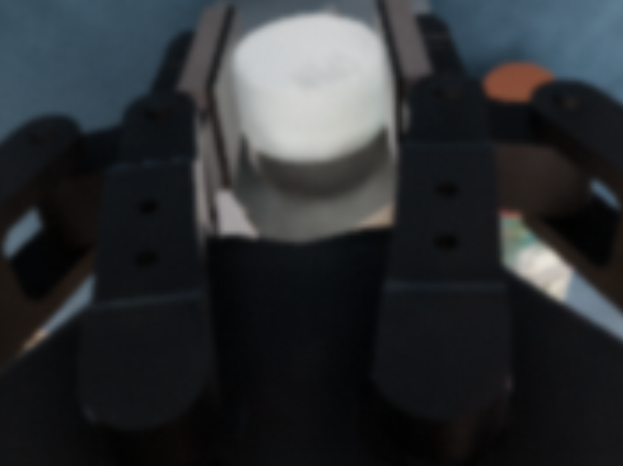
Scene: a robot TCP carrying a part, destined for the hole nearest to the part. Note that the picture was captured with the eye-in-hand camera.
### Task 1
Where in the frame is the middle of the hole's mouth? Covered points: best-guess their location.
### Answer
x=318, y=133
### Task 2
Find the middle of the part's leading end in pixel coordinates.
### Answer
x=314, y=115
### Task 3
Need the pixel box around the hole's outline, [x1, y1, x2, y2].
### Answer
[247, 72, 390, 199]
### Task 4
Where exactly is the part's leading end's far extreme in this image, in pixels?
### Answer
x=298, y=78
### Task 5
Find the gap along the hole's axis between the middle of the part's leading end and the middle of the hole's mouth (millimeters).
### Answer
7.4 mm
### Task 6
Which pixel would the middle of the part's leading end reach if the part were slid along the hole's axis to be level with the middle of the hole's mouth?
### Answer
x=319, y=132
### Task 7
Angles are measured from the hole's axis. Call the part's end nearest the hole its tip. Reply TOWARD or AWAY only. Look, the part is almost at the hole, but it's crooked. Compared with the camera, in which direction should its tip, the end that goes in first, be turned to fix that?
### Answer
AWAY
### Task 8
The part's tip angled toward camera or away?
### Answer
toward
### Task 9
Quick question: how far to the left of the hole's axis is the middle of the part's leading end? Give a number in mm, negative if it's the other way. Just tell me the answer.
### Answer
-0.2
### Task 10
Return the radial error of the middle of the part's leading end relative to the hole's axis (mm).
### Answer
0.3 mm
